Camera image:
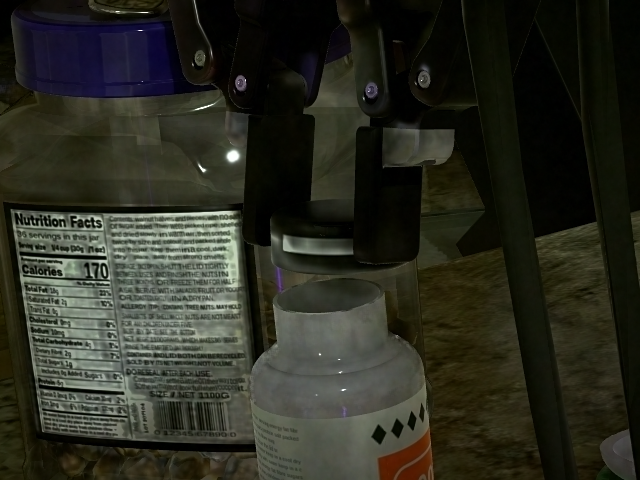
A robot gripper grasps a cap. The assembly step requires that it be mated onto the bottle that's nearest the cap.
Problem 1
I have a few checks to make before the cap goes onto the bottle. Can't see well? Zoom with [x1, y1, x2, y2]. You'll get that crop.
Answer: [240, 160, 520, 440]
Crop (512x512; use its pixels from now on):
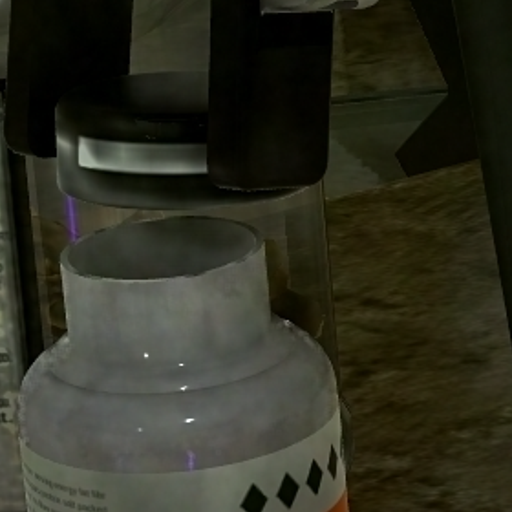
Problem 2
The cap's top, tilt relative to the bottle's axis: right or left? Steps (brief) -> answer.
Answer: Leading end at (185, 183)
10 mm back along its center line: (184, 120)
If it were straight, that would be at (179, 122)
The difference has a component of 4.6 px right
At about 6.43 px/mm, that's 4.6 / 6.43 = 0.7 mm
Its top leans asin(0.7 / 10) = 4° that way, so its leading end points left
=> right
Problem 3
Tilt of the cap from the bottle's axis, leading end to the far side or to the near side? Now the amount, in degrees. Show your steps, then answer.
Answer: If it were straight, the cap would be seen about 73° from end-on
It's seen about 78° from end-on
Its top leans 78 - 73 = 5° to the far side, so its leading end points to the near side
=> near side, 5 deg
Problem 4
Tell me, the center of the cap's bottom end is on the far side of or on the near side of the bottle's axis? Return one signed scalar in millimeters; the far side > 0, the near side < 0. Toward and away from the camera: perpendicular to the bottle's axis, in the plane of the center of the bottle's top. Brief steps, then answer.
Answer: Leading end at (185, 183), bottle at (161, 248)
Gap along the axis ≈ 6.9 mm
Pushed straight on, it lands at (190, 225)
Its miss has a component of 20.5 px to the far side
Scale that way ≈ 1.98 px/mm
Offset = 20.5 / 1.98 = 10.4 mm
=> 10.4
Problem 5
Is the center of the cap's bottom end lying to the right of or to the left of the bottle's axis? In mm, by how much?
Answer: right, 4.7 mm
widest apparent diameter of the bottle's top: 204 px
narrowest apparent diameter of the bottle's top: 64 px
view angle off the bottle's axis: 72 deg
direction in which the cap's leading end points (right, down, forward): [0.03, 0.98, 0.20]
